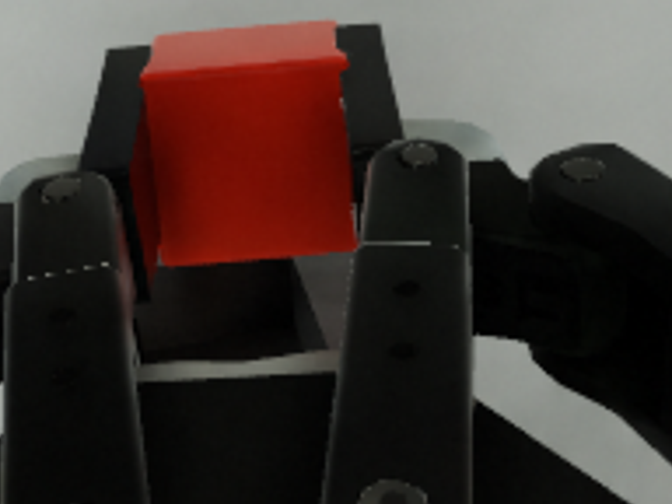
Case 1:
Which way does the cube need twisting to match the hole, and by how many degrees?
Counterclockwise, 10°
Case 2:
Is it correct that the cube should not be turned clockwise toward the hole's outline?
Yes
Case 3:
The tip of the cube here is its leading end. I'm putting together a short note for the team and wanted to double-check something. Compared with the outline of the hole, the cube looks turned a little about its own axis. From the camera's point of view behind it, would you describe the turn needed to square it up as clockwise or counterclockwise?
Counterclockwise
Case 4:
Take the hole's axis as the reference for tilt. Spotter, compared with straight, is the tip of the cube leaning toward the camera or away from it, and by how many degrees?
Toward the camera, 10°
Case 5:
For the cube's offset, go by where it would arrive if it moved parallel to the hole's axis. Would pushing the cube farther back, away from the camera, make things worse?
No
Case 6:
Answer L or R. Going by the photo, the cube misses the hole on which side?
R
